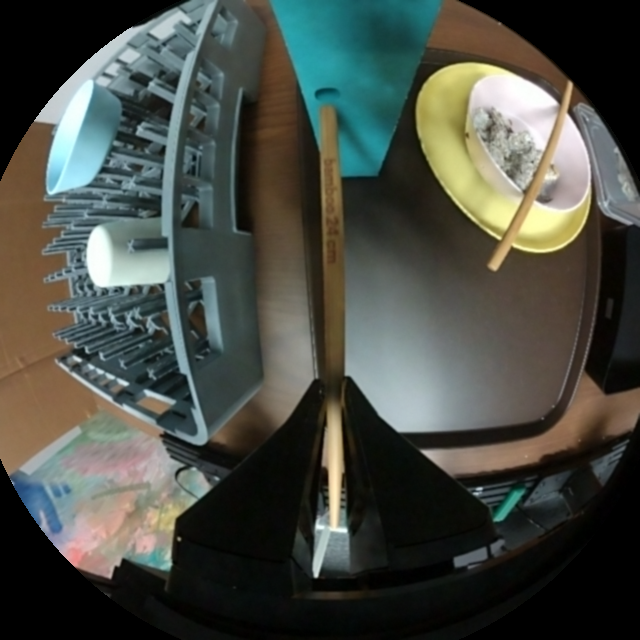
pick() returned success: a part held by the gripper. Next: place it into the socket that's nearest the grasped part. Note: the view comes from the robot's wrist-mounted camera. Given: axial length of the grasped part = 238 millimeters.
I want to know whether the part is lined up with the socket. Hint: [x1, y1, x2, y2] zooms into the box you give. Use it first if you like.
[270, 70, 370, 170]
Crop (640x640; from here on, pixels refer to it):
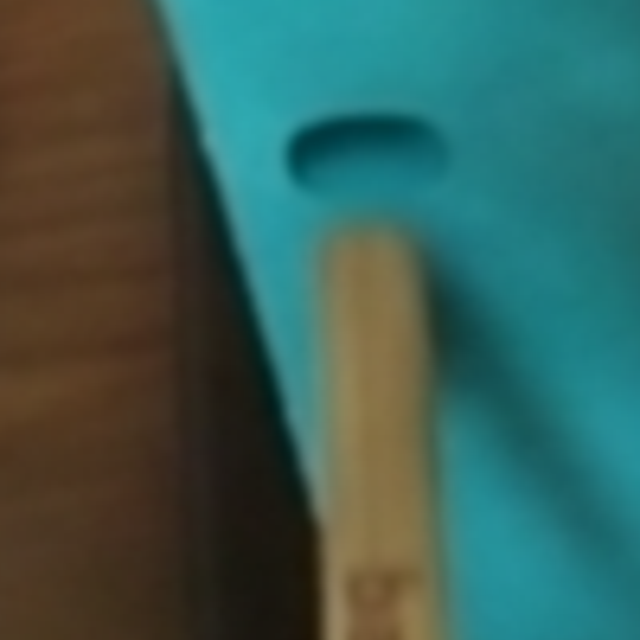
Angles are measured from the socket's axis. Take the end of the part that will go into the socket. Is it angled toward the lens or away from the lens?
Away from the lens
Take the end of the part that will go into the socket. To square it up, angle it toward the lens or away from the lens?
Toward the lens
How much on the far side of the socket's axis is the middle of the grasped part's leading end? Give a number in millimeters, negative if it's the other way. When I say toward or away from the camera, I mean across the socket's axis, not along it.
8.5
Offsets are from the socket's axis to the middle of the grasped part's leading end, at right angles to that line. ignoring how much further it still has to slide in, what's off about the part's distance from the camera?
it's too far
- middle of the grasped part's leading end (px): (368, 242)
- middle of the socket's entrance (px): (367, 157)
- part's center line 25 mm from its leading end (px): (383, 534)
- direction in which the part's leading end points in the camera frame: [-0.03, -0.98, -0.20]
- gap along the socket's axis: 1.4 mm
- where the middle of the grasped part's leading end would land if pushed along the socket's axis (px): (367, 227)
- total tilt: 3°
